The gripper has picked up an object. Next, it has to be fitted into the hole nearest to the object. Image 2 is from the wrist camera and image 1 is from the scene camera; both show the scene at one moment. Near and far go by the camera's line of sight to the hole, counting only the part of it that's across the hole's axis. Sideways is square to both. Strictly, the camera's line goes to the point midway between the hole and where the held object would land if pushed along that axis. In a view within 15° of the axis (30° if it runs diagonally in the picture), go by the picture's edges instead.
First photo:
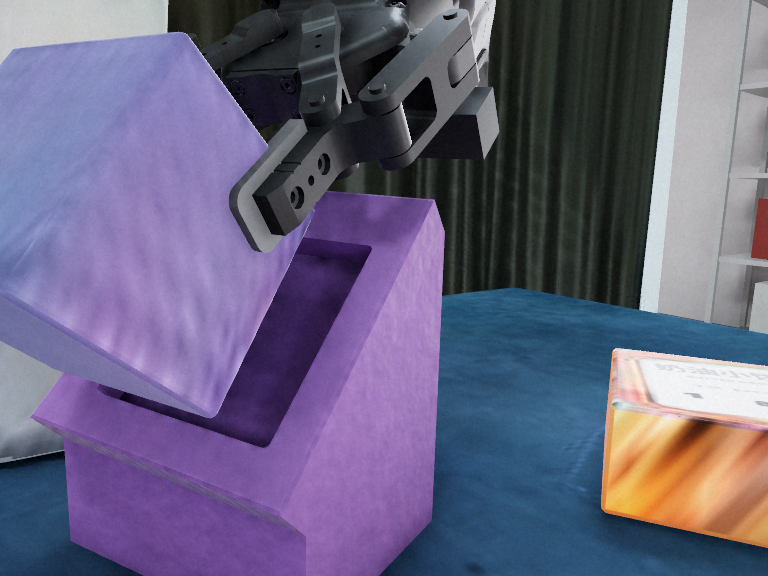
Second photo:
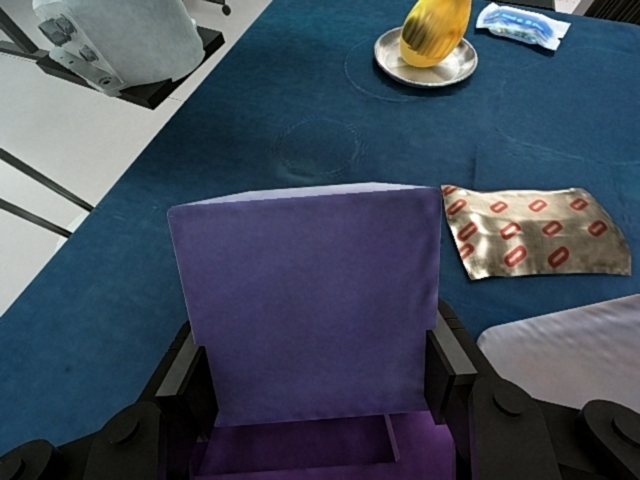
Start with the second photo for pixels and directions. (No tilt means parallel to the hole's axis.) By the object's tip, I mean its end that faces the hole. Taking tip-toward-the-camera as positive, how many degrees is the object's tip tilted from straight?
7 degrees

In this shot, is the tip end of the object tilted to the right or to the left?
It's tilted to the left.

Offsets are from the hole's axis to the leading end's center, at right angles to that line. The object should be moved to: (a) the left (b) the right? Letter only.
a
